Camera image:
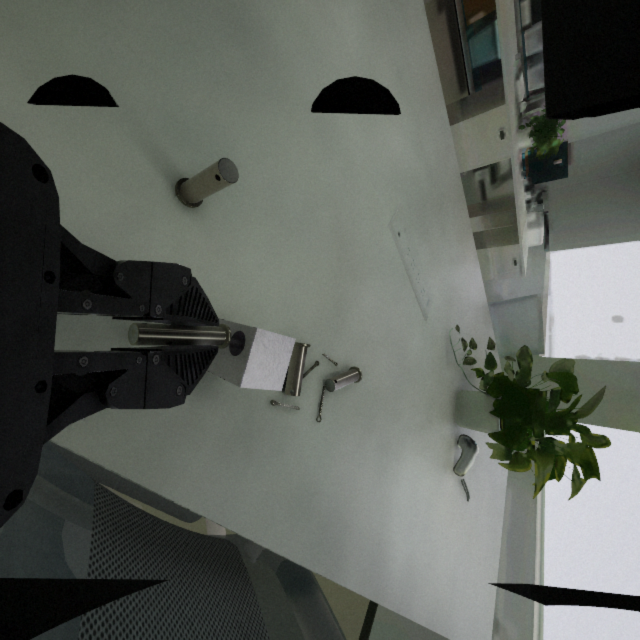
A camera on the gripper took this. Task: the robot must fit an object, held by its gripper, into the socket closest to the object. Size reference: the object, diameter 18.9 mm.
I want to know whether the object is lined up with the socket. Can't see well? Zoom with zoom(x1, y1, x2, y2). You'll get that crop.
zoom(120, 250, 290, 420)
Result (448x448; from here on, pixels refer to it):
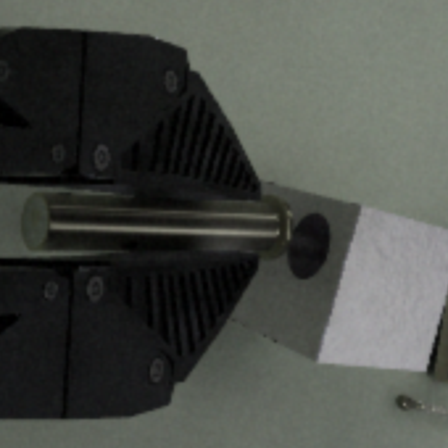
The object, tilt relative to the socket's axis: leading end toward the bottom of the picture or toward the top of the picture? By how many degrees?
10 degrees up
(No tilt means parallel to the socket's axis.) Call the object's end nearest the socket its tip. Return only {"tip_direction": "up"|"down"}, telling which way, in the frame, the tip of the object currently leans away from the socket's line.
{"tip_direction": "up"}
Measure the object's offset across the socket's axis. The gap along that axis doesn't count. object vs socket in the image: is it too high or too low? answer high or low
high
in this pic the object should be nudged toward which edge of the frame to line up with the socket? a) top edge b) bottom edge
b
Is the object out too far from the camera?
Yes
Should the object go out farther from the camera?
No
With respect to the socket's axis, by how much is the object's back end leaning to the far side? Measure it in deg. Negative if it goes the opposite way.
-6
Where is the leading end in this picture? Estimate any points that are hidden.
(273, 227)
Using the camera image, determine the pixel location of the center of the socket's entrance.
(308, 245)
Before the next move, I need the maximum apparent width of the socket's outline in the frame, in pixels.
68
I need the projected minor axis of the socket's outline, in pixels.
40
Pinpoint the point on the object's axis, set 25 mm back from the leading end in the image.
(193, 225)
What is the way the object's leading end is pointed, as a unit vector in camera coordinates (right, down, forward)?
[0.56, 0.06, 0.82]
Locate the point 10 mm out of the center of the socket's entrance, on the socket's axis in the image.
(279, 239)
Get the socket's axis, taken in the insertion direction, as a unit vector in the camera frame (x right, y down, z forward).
[0.61, 0.24, 0.75]
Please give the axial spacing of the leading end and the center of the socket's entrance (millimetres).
10.4
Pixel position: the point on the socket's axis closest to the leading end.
(278, 239)
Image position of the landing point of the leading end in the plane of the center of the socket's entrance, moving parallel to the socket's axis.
(303, 234)
